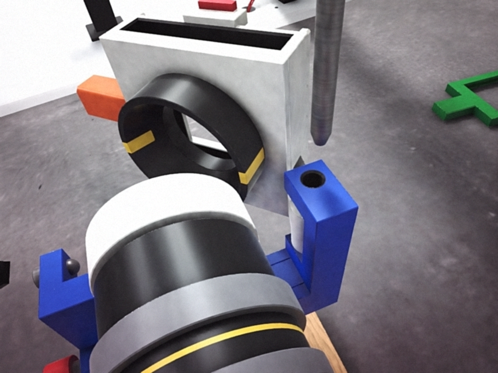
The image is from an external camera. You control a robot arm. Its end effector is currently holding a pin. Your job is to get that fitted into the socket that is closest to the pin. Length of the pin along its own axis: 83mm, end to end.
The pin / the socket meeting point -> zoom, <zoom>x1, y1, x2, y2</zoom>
<zoom>220, 60, 390, 230</zoom>
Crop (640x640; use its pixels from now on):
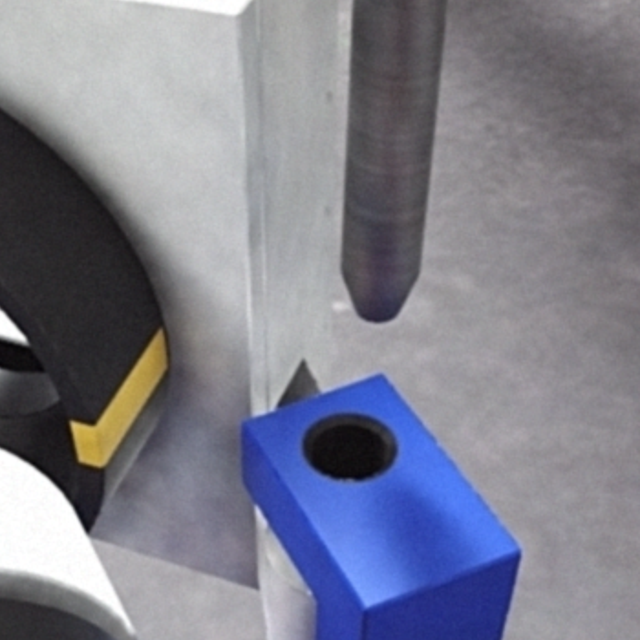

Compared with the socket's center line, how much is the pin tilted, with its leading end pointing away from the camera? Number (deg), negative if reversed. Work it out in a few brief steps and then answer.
Leading end at (377, 309)
20 mm back along its center line: (391, 121)
If it were straight, that would be at (393, 121)
The difference has a component of 0.2 px further from the camera
At about 7.32 px/mm, that's 0.2 / 7.32 = 0.0 mm
Its back end leans asin(0.0 / 20) = 0° that way
Answer: 0

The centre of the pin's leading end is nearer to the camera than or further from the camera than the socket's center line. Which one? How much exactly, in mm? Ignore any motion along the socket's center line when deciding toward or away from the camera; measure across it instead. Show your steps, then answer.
Leading end at (377, 309), socket at (349, 447)
Gap along the axis ≈ 14.6 mm
Pushed straight in, it lands at (368, 420)
Its miss has a component of 28.3 px further from the camera
Scale that way ≈ 7.46 px/mm
Offset = 28.3 / 7.46 = 3.8 mm
Answer: Further, 3.8 mm
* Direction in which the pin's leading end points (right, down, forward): [0.09, 0.66, 0.75]
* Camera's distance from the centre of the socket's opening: 13.3 cm
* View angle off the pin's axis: 48°
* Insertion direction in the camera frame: [0.09, 0.66, 0.75]
